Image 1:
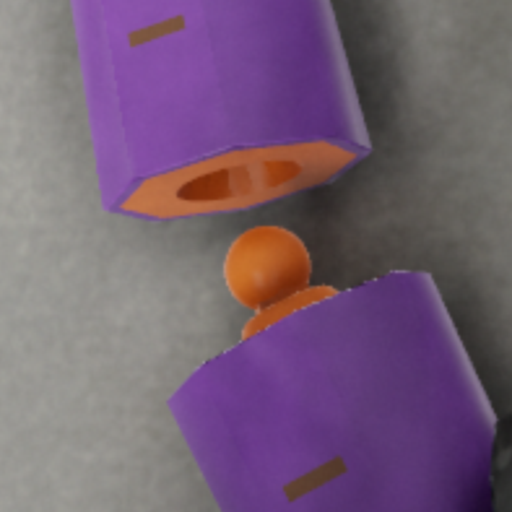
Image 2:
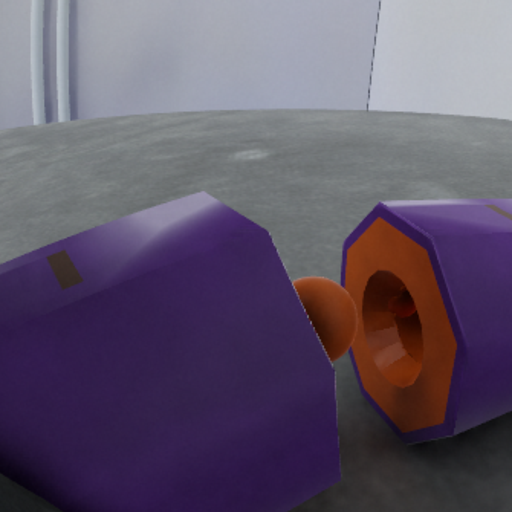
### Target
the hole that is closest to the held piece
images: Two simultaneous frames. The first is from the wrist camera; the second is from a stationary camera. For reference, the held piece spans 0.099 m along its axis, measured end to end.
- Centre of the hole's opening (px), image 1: (239, 180)
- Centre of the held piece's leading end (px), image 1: (249, 231)
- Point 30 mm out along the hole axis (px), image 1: (288, 398)
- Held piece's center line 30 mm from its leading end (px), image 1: (351, 442)
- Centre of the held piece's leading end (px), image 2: (348, 306)
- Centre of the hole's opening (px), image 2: (390, 328)
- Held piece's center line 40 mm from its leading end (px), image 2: (48, 442)
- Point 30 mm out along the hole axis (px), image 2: (186, 377)
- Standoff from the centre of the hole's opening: 8.6 mm
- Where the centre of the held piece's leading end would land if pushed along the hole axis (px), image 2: (404, 295)
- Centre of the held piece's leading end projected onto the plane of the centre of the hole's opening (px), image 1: (235, 168)
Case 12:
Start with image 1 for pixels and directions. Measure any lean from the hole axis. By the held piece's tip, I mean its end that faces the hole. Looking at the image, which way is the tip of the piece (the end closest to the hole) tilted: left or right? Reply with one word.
left
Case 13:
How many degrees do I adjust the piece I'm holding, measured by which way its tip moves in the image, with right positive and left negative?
13°
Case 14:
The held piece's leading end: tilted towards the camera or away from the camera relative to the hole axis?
Away
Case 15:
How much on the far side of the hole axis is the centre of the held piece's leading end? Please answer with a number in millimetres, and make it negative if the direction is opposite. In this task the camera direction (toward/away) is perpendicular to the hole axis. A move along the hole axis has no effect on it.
-7.3
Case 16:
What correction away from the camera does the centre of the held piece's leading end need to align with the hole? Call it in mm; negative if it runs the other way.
7.3
